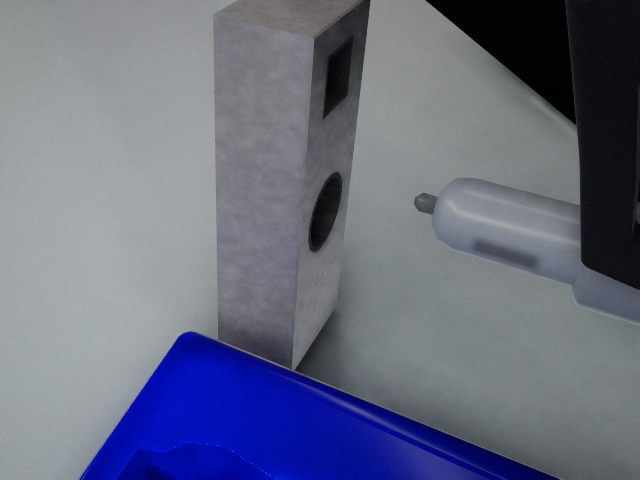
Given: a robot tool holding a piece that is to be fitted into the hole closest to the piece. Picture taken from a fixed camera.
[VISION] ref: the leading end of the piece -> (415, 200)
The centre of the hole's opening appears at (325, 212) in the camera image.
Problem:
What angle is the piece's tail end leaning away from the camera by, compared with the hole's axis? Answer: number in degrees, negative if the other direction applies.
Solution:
0
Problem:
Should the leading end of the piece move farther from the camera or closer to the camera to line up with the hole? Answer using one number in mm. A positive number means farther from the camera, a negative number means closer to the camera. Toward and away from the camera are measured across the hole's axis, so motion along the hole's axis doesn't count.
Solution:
2.5
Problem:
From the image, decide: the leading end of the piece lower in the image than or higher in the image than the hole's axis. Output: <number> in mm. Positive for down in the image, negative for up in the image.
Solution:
-9.5
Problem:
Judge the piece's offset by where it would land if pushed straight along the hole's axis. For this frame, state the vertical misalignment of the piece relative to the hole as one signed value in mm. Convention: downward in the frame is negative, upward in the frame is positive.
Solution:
+9.5 mm
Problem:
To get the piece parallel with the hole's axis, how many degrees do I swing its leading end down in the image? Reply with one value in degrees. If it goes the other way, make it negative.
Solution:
0
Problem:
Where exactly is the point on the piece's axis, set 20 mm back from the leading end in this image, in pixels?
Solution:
(493, 222)
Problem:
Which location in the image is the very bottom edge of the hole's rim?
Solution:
(315, 247)
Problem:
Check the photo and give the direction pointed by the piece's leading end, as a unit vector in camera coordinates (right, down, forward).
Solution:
[-0.92, -0.29, 0.28]
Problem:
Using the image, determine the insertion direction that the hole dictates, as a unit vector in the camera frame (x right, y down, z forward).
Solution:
[-0.91, -0.29, 0.28]
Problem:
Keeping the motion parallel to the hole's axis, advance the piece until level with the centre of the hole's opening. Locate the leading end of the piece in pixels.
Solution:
(333, 176)
